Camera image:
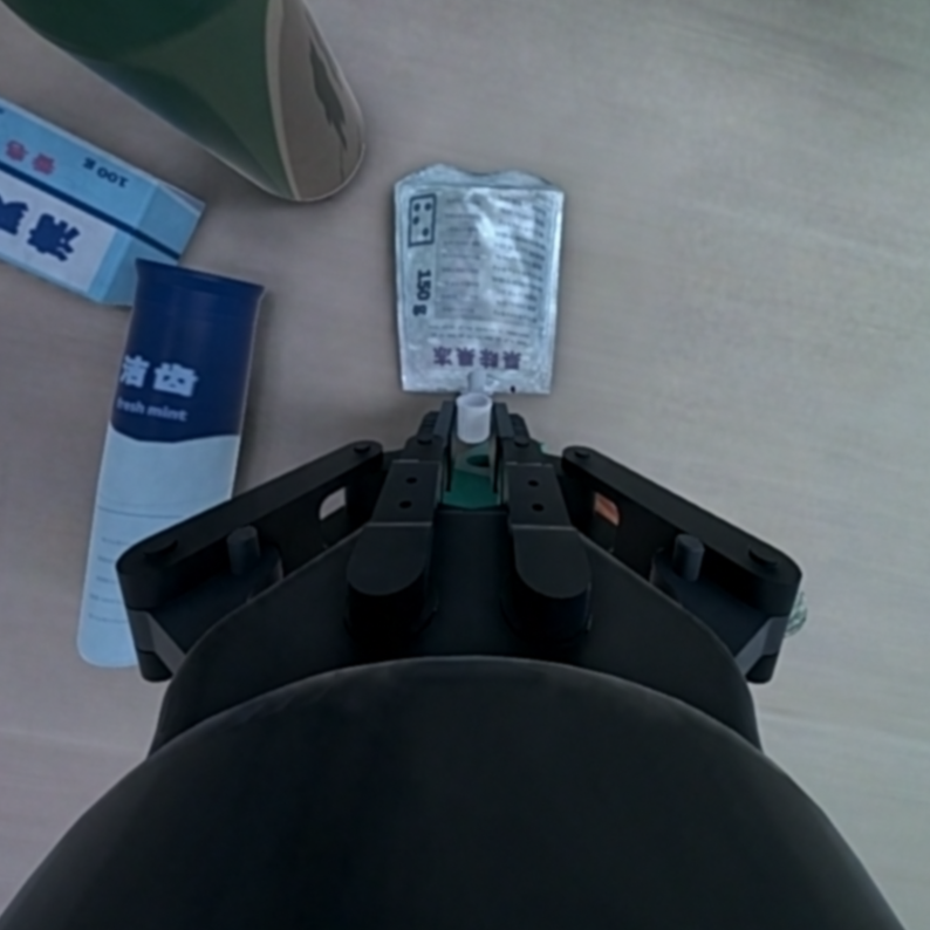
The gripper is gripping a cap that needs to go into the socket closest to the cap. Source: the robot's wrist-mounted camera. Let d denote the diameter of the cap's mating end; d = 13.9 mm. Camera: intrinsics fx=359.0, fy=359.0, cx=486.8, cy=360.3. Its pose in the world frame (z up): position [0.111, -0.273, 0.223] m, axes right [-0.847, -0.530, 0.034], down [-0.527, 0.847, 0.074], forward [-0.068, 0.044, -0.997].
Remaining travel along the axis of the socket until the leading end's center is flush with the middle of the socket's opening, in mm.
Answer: 11.0 mm
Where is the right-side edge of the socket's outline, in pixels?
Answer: (503, 461)
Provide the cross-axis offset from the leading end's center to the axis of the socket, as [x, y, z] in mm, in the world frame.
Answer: [-4.7, -2.8, -0.1]
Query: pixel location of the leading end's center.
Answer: (472, 436)
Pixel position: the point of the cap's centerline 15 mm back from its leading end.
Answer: (474, 404)
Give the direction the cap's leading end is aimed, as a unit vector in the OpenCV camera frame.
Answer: [-0.04, 0.95, 0.32]
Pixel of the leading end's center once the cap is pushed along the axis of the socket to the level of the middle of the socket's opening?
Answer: (472, 460)
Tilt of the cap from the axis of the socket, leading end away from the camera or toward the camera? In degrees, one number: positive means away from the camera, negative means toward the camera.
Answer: 15
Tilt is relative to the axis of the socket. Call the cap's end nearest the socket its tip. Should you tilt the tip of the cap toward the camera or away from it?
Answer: toward
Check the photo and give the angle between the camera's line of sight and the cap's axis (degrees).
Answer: 59°
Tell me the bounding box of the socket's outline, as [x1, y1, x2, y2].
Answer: [466, 454, 503, 467]
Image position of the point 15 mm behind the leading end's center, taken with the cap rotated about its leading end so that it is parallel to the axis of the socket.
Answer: (474, 402)
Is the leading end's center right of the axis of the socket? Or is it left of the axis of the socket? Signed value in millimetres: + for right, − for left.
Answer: -5.5
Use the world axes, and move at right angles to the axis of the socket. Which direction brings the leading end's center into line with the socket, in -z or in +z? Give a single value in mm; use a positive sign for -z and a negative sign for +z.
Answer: 0.1
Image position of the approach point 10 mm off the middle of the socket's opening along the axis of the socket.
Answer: (485, 438)
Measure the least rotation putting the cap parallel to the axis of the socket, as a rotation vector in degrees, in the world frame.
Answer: [13, 7, 0]
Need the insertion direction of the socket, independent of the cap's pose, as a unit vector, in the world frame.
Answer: [-0.50, 0.86, 0.00]
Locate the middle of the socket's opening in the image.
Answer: (484, 460)
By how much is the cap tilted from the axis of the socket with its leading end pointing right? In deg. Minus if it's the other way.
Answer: 0
